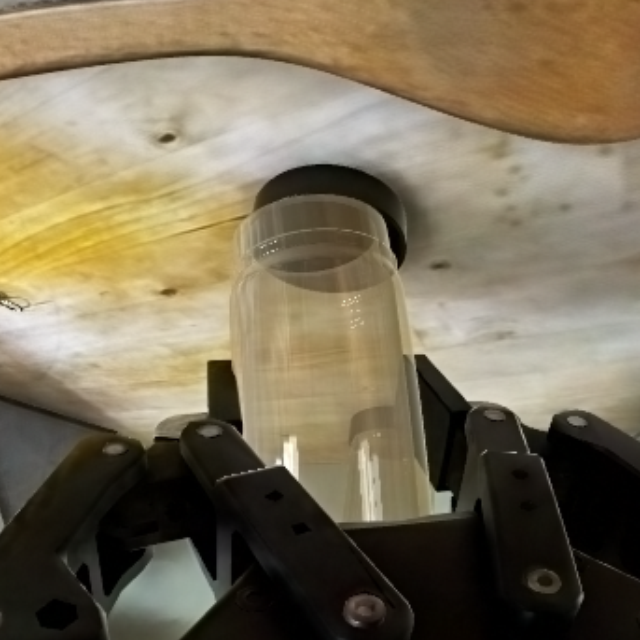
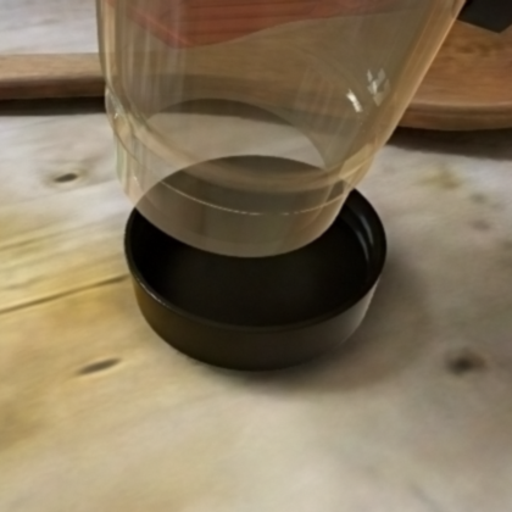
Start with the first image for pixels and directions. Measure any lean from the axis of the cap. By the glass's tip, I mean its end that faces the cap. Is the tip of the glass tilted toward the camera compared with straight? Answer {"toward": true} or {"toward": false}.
{"toward": true}

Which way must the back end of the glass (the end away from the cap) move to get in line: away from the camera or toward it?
Toward it

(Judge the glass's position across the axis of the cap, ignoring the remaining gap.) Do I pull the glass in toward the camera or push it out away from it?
Push it out away from the camera, 11.0 mm.

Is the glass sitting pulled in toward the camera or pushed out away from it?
Pulled in toward the camera, 11.0 mm.

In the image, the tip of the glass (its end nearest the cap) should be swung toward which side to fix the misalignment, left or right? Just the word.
right

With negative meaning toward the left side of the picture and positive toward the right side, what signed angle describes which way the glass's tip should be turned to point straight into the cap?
+10.8°

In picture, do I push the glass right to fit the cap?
Yes
